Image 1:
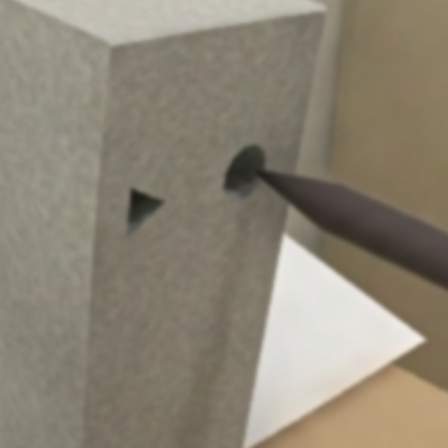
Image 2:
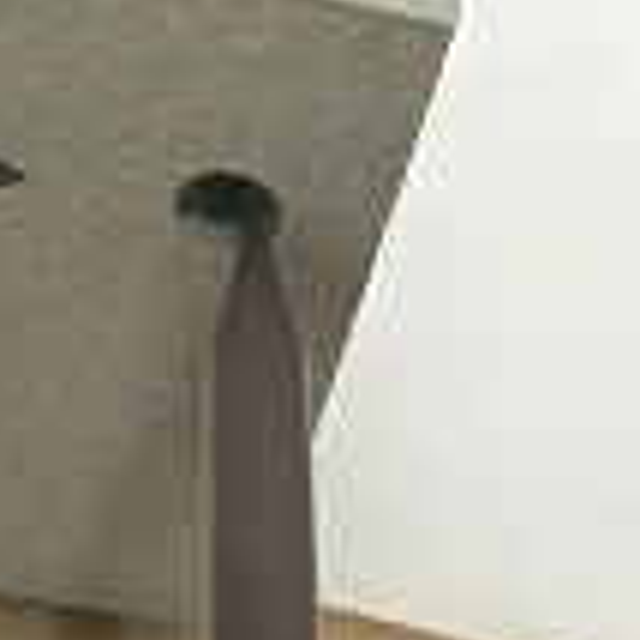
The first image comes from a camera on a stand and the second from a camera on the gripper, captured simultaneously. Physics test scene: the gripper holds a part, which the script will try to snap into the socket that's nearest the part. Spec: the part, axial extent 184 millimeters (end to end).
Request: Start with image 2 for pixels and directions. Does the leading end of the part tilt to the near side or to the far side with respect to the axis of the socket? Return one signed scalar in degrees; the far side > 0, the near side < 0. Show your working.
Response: If it were straight, the part would be seen about 46° from end-on
It's seen about 49° from end-on
Its rear end leans 49 - 46 = 3° to the far side, so its leading end points to the near side
So: -3
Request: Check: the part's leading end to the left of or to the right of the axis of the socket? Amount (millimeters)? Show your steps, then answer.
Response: Leading end at [253, 219], socket at [227, 211]
Gap along the axis ≈ 0.2 mm
Pushed straight in, it lands at [254, 217]
Its miss has a component of 27.2 px right
Scale that way ≈ 11.32 px/mm
Offset = 27.2 / 11.32 = 2.4 mm
So: right, 2.4 mm
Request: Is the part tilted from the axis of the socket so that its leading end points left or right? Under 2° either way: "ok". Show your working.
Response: Leading end at [253, 219]
30 mm back along its center line: [261, 512]
If it were straight, that would be at [207, 497]
The difference has a component of 55.6 px right
At about 12.91 px/mm, that's 55.6 / 12.91 = 4.3 mm
Its rear end leans asin(4.3 / 30) = 8° that way, so its leading end points left
So: left
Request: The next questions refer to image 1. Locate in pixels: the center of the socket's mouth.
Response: [245, 173]
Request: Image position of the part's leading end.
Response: [255, 170]
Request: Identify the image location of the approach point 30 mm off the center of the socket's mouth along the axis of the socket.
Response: [400, 255]
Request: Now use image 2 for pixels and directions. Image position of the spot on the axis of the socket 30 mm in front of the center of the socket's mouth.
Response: [177, 488]
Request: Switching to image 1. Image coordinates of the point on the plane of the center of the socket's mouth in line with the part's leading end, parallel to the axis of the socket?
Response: [254, 170]
